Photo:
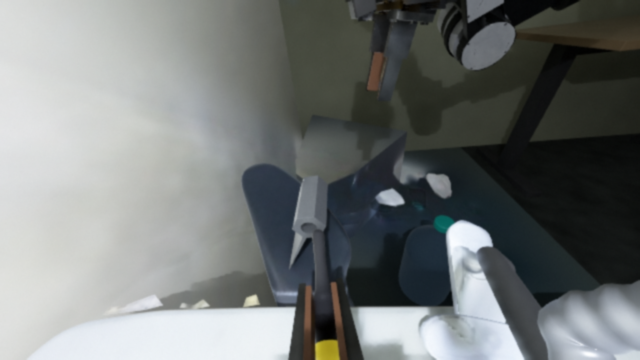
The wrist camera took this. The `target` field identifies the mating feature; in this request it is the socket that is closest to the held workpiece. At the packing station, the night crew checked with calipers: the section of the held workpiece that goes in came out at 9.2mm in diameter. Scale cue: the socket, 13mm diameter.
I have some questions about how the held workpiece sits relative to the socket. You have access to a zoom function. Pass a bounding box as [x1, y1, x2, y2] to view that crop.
[270, 190, 370, 290]
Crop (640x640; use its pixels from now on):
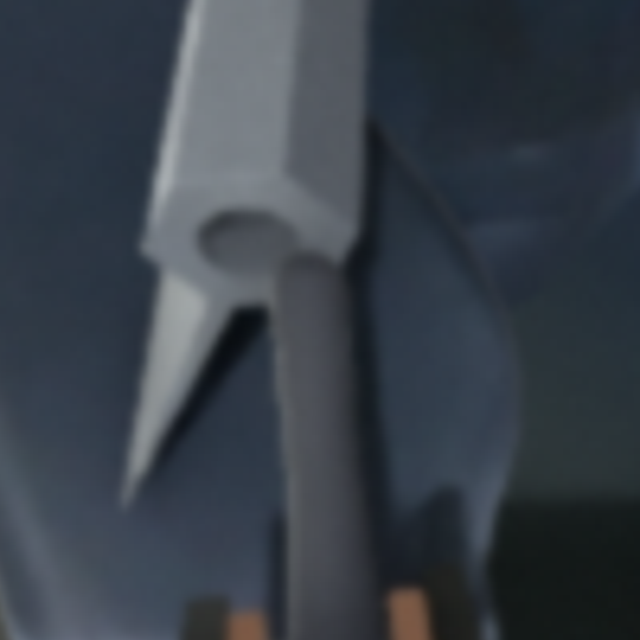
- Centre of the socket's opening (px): (249, 244)
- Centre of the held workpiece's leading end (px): (306, 262)
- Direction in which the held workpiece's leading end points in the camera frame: [-0.07, -0.62, 0.78]
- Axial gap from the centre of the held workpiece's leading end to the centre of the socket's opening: 4.3 mm
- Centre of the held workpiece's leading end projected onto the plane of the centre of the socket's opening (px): (308, 234)
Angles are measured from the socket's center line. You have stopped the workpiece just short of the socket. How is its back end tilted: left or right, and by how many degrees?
Right, 7°
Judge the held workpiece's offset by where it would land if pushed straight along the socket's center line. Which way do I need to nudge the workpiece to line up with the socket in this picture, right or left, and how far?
Left, 7.0 mm
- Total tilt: 7°
